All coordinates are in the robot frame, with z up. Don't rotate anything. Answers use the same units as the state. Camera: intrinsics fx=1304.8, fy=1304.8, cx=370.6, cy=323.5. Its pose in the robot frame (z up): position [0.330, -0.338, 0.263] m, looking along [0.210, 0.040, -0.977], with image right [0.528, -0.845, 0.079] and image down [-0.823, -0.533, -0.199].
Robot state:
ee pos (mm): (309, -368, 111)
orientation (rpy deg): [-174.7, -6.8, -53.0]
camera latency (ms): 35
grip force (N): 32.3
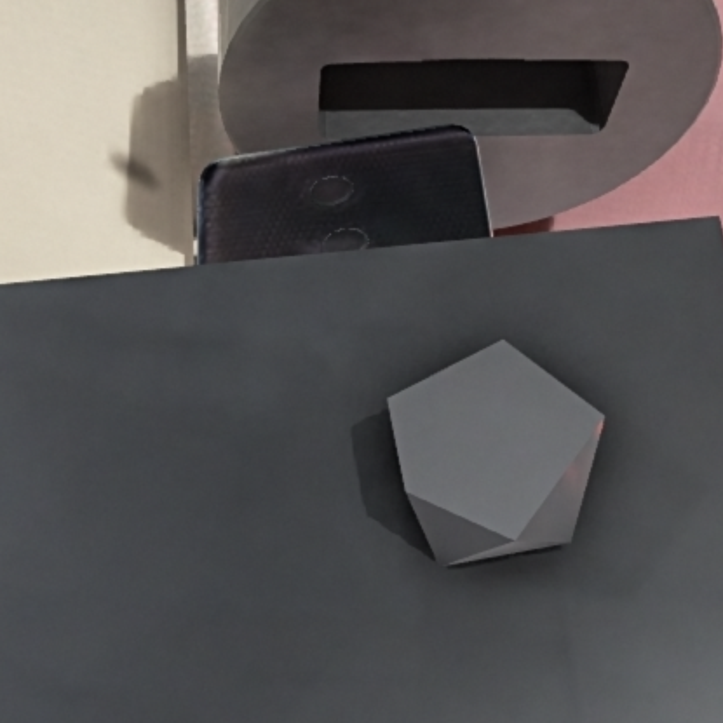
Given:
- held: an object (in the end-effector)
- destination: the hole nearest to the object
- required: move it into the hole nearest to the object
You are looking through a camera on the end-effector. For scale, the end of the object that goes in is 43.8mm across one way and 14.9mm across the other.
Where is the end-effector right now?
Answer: (309, -368, 111)
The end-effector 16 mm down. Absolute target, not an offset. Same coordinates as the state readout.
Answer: (309, -368, 95)
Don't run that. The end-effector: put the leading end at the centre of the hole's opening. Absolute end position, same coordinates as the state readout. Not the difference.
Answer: (329, -380, 115)
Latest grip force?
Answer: 32.3 N
